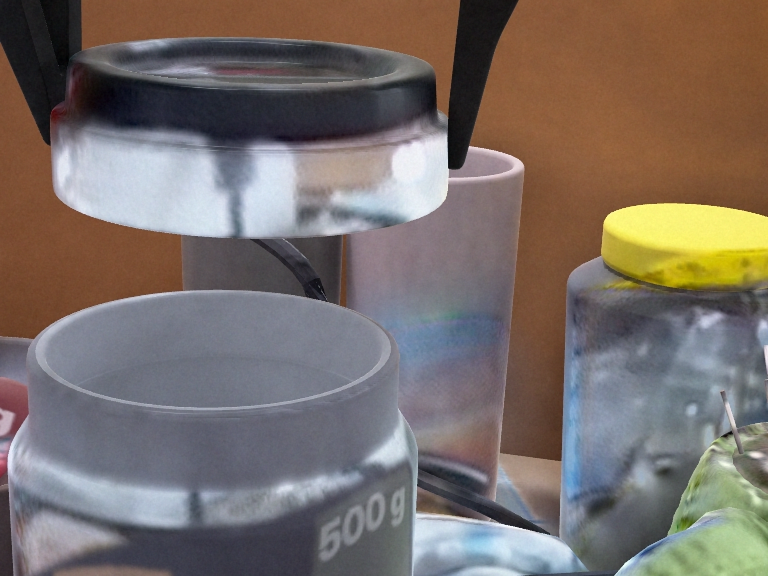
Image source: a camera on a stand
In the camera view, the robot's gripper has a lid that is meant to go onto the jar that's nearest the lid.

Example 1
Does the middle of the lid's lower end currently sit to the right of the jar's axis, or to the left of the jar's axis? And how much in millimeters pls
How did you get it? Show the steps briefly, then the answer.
Lower end at [252, 187], jar at [216, 342]
Gap along the axis ≈ 33.3 mm
Pushed straight on, it lands at [252, 331]
Its miss has a component of 36.4 px right
Scale that way ≈ 4.51 px/mm
Offset = 36.4 / 4.51 = 8.1 mm
Answer: 8.1 mm right

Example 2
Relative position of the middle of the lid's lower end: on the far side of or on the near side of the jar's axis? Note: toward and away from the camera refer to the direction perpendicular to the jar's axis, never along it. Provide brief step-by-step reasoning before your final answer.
Lower end at [252, 187], jar at [216, 342]
Gap along the axis ≈ 33.3 mm
Pushed straight on, it lands at [252, 331]
Its miss has a component of 11.0 px to the far side
Scale that way ≈ 1.5 px/mm
Offset = 11.0 / 1.5 = 7.3 mm
Answer: far side

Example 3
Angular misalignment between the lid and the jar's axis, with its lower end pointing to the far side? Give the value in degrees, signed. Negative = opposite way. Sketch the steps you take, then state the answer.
Lower end at [252, 187]
20 mm back along its center line: [253, 96]
If it were straight, that would be at [253, 96]
The difference has a component of 0.1 px to the near side
At about 0.76 px/mm, that's 0.1 / 0.76 = 0.1 mm
Its top leans asin(0.1 / 20) = 0° that way
Answer: 0

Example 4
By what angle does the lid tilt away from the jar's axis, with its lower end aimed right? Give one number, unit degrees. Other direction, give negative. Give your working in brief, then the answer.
Lower end at [252, 187]
20 mm back along its center line: [253, 96]
If it were straight, that would be at [253, 96]
The difference has a component of 0.7 px right
At about 4.7 px/mm, that's 0.7 / 4.7 = 0.1 mm
Its top leans asin(0.1 / 20) = 0° that way
Answer: 0
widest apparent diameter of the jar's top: 372 px
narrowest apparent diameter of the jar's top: 126 px
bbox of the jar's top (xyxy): [26, 287, 398, 414]
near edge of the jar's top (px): [213, 414]
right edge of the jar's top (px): [399, 341]
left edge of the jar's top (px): [27, 344]
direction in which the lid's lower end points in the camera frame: [-0.04, 0.95, 0.30]
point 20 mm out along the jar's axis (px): [215, 255]
